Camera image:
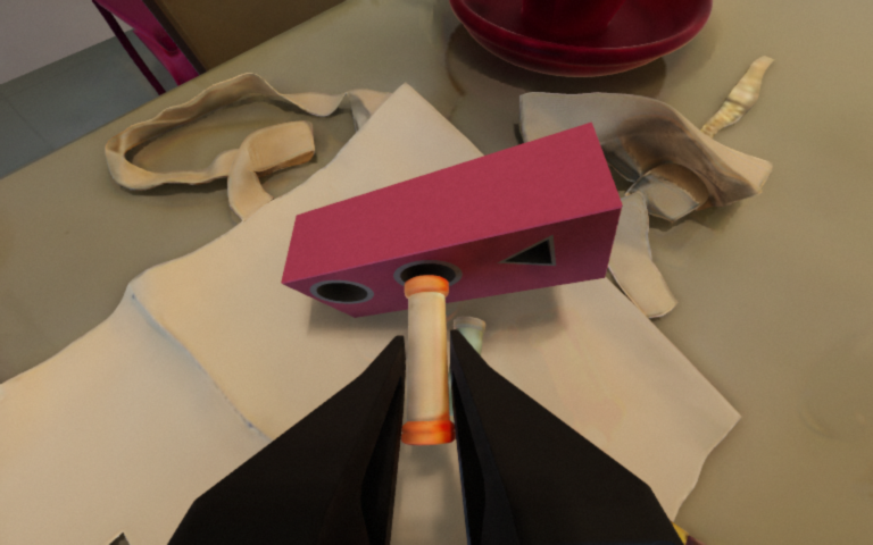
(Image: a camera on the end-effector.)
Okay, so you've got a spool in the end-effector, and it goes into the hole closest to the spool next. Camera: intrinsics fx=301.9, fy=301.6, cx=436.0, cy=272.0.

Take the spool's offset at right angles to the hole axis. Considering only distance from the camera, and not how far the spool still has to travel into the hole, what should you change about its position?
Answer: Move it farther from the camera
